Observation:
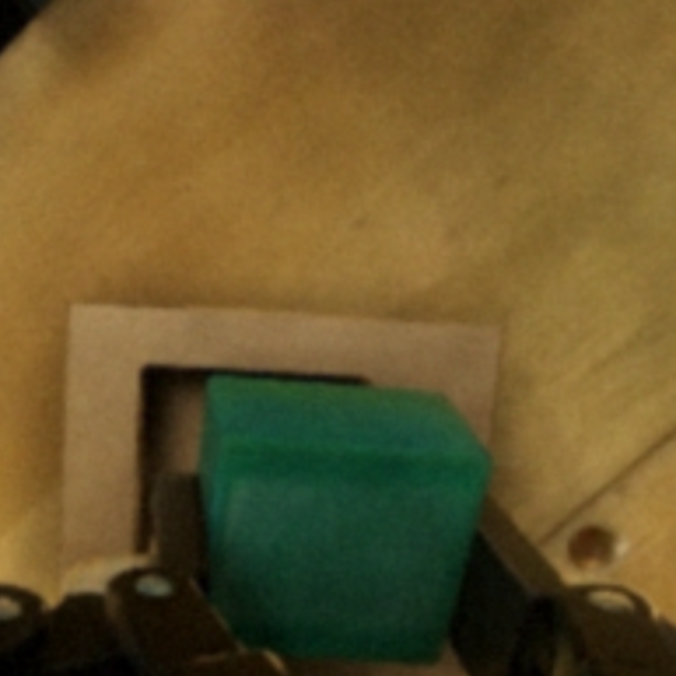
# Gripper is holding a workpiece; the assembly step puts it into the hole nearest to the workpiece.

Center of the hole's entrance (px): [247, 478]
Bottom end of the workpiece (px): [309, 482]
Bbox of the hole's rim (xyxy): [129, 363, 372, 589]
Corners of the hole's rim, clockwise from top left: [140, 363], [372, 377], [352, 589], [129, 573]
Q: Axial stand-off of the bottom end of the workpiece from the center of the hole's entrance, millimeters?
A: Can't tell exactly when looking along the axis: probably 6 to 26 mm. A look from the side would settle it.
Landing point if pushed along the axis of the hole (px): [304, 473]
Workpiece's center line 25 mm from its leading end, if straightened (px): [324, 511]
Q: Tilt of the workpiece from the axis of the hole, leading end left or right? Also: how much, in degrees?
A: Left, 5 deg
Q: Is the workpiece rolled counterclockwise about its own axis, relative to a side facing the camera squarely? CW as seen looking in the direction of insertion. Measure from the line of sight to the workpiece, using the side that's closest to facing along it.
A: No
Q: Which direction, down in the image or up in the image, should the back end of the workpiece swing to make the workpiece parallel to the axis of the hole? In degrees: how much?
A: Up, 16 deg
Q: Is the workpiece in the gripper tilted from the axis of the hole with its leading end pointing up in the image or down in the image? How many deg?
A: Up, 16 deg
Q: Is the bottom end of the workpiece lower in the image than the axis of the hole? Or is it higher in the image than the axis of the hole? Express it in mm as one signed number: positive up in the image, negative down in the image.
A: +1.1
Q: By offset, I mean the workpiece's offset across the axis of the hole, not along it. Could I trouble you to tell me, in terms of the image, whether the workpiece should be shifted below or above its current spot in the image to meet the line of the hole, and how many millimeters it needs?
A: Below, 1.1 mm
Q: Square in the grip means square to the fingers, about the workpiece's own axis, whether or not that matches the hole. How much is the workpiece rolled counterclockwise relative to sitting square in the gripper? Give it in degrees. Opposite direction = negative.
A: -2
